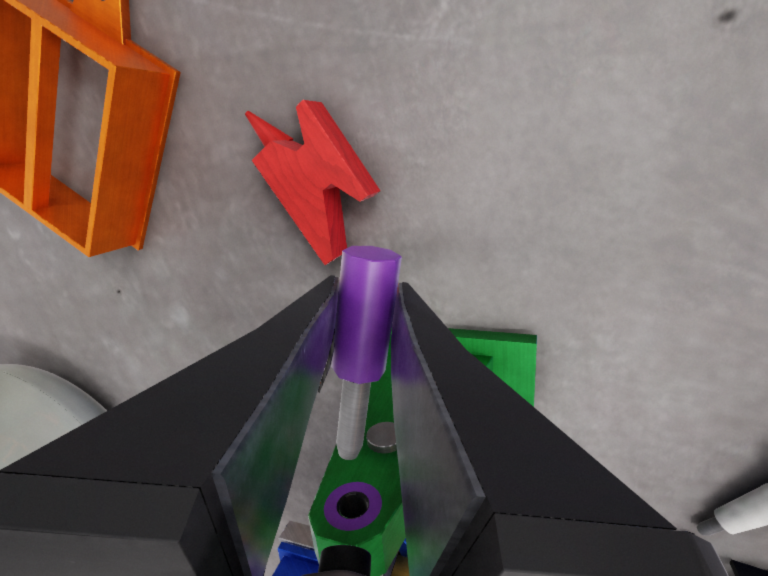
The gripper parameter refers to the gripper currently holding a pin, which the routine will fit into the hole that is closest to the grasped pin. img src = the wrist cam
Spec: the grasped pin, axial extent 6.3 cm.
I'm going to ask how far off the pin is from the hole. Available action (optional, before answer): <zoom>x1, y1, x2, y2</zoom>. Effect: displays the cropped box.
<zoom>270, 350, 460, 540</zoom>
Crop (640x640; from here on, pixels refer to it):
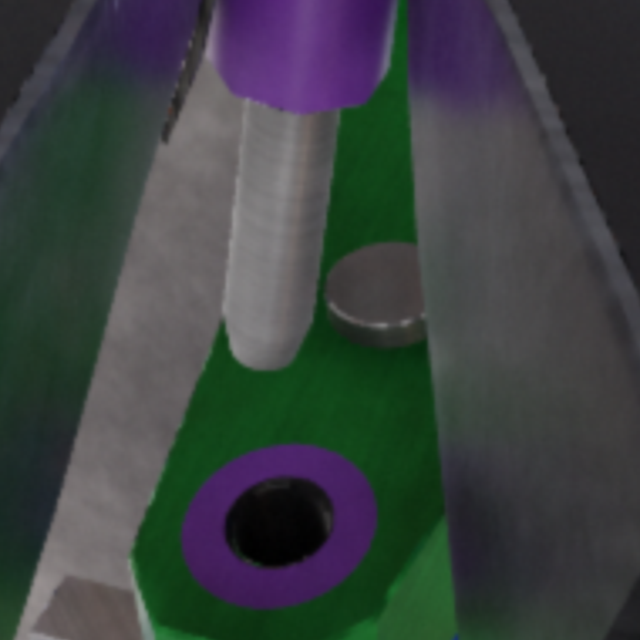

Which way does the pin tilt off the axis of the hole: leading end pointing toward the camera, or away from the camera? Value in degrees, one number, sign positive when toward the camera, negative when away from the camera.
-3

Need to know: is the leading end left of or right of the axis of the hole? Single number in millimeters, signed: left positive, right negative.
-0.9

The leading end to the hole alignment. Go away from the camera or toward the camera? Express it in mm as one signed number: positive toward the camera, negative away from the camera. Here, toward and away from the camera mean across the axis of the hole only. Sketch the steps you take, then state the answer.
Leading end at (263, 349), hole at (279, 521)
Gap along the axis ≈ 17.0 mm
Pushed straight in, it lands at (286, 496)
Its miss has a component of 23.0 px away from the camera
Scale that way ≈ 8.57 px/mm
Offset = 23.0 / 8.57 = 2.7 mm
So: 2.7

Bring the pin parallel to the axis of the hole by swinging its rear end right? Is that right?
no

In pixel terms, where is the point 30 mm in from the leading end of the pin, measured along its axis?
(299, 56)

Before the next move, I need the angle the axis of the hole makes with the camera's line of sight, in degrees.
44 degrees

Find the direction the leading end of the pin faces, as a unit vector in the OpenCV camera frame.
[-0.13, 0.94, 0.32]
